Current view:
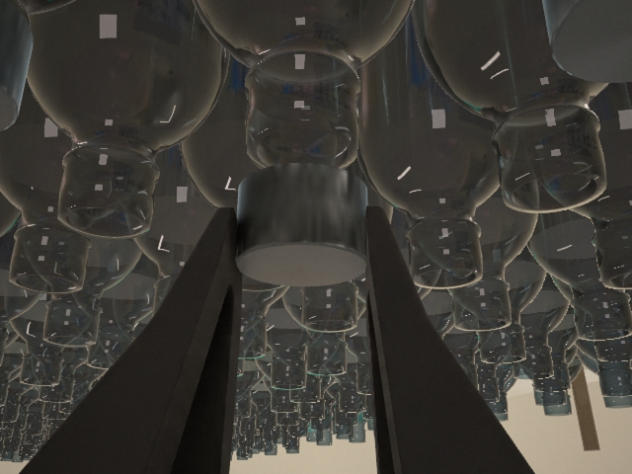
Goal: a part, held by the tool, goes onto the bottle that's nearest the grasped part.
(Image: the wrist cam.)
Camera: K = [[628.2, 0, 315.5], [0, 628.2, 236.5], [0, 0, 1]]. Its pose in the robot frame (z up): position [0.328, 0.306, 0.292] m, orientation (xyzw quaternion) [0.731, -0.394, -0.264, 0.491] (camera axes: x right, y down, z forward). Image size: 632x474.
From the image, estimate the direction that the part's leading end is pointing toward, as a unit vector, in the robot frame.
[0.01, 0.00, -1.00]

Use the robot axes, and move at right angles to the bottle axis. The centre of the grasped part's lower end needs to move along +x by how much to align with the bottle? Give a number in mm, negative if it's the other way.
1

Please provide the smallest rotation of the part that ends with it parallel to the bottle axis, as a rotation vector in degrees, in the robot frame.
[0, 1, 0]

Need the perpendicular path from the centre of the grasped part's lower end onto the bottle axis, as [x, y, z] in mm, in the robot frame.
[1.4, 1.1, 0.0]

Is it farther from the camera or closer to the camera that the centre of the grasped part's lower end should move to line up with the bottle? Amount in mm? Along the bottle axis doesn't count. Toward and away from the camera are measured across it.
2 mm closer

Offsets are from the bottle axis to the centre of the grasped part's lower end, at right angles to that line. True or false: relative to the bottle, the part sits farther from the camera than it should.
True

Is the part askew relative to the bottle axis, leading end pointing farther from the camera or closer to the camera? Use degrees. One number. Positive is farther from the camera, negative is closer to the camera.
-1
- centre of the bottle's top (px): (302, 152)
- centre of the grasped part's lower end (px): (303, 193)
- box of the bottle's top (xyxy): [246, 122, 357, 178]
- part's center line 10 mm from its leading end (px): (302, 236)
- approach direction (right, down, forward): [0.00, -0.93, 0.38]
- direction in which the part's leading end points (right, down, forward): [0.00, -0.93, 0.37]

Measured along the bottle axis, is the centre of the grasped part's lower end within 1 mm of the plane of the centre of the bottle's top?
no
